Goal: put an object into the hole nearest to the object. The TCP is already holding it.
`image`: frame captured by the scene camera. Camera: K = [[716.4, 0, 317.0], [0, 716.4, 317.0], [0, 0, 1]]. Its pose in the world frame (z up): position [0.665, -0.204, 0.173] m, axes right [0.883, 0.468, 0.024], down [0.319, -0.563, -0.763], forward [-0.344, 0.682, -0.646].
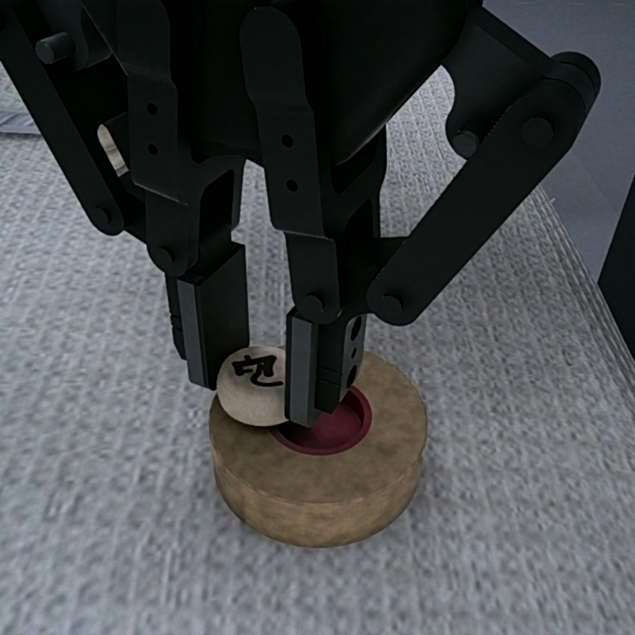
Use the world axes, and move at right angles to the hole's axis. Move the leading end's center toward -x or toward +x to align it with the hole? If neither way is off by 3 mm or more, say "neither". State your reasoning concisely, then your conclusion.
Move to the right ≈ 16.0 mm, along [0.87, 0.49, 0.00]
Move away from the viewer ≈ -1.0 mm, along [-0.49, 0.87, 0.00]
x: 16.0 × 0.87 + -1.0 × -0.49 = 14.4 mm
Answer: +x
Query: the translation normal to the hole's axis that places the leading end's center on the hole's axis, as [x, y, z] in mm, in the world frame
[14.4, 7.1, 0.0]
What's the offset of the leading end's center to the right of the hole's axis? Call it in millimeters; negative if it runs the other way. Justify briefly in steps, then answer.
Leading end at x=262, y=400, hole at x=318, y=413
Gap along the axis ≈ 4.5 mm
Pushed straight in, it lands at x=262, y=411
Its miss has a component of 56.1 px to the left
Scale that way ≈ 3.5 px/mm
Offset = 56.1 / 3.5 = 16.0 mm
Answer: -16.0
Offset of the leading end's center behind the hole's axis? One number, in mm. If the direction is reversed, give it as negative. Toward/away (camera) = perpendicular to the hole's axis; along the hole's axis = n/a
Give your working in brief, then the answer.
Leading end at x=262, y=400, hole at x=318, y=413
Gap along the axis ≈ 4.5 mm
Pushed straight in, it lands at x=262, y=411
Its miss has a component of 2.5 px away from the viewer
Scale that way ≈ 2.61 px/mm
Offset = 2.5 / 2.61 = 1.0 mm
Answer: 1.0
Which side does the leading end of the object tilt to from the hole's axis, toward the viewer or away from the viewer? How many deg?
toward, 7°
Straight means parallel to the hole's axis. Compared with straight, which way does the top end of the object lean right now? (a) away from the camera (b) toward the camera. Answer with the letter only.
a
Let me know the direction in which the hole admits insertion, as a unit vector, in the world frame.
[0.00, 0.00, -1.00]
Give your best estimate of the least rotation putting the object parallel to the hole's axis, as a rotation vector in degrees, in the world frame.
[8, 0, 0]
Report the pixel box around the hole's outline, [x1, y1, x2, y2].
[272, 380, 363, 449]
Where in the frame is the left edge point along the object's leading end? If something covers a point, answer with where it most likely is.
x=219, y=398
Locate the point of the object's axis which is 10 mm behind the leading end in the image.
x=263, y=372
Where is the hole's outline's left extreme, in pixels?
x=272, y=413
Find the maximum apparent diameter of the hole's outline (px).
91 px
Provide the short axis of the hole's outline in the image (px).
68 px
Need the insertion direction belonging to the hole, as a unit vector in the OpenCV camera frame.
[-0.02, 0.76, 0.65]
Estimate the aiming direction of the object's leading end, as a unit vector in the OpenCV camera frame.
[-0.08, 0.83, 0.54]
